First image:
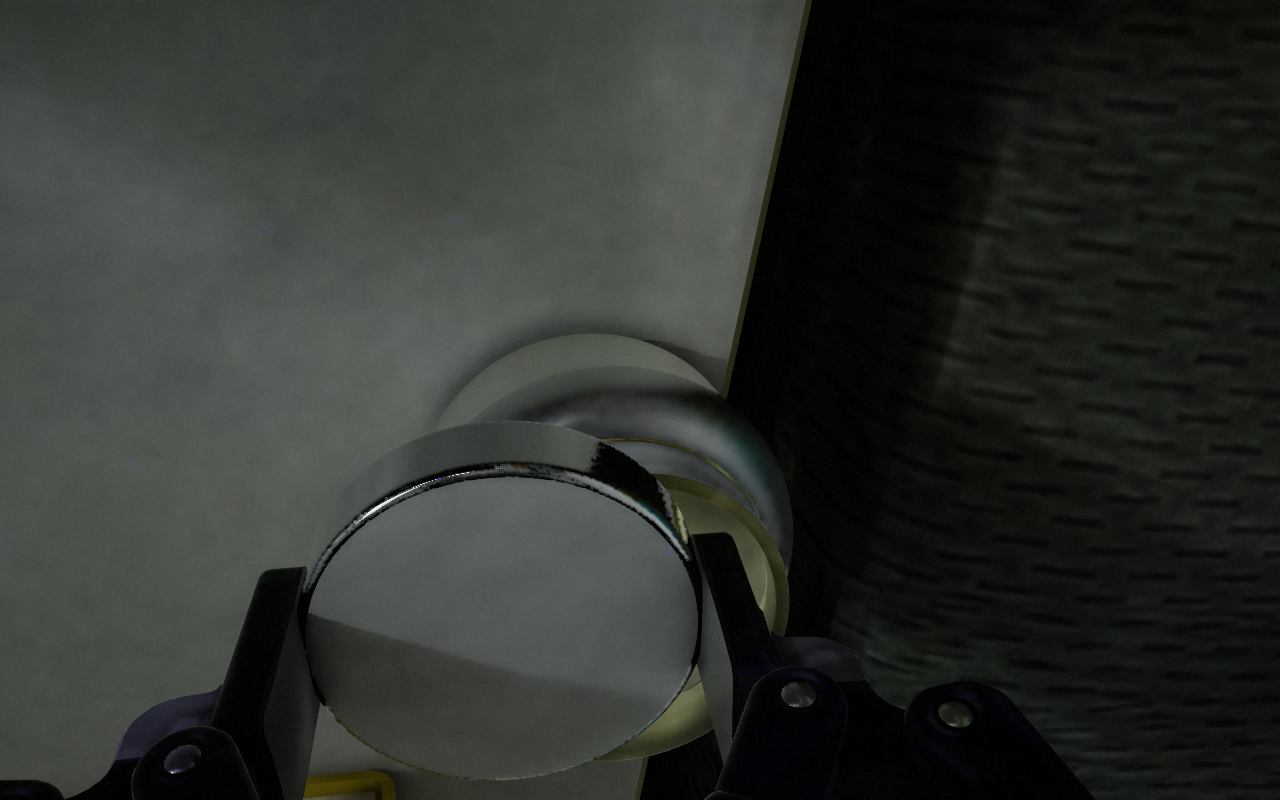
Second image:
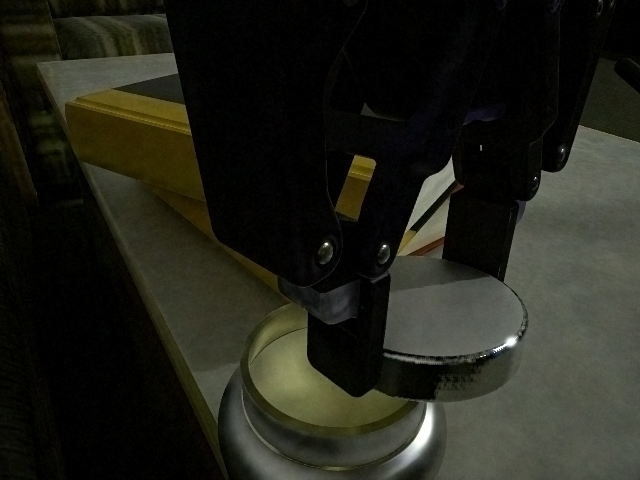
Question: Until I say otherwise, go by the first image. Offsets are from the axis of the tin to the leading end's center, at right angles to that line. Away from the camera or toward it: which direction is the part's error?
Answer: Toward the camera.
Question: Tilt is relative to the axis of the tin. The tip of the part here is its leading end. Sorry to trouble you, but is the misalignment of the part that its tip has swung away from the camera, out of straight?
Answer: No
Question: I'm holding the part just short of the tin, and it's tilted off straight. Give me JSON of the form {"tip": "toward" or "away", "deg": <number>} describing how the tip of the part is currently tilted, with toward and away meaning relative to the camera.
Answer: {"tip": "toward", "deg": 6.1}
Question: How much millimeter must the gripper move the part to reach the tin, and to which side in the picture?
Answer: 19.2 mm to the right
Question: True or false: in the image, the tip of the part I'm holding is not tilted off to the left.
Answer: True
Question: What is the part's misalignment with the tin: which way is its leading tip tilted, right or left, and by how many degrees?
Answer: Right, 4.8 degrees
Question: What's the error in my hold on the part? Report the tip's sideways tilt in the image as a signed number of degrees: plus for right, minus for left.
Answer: 4.8°
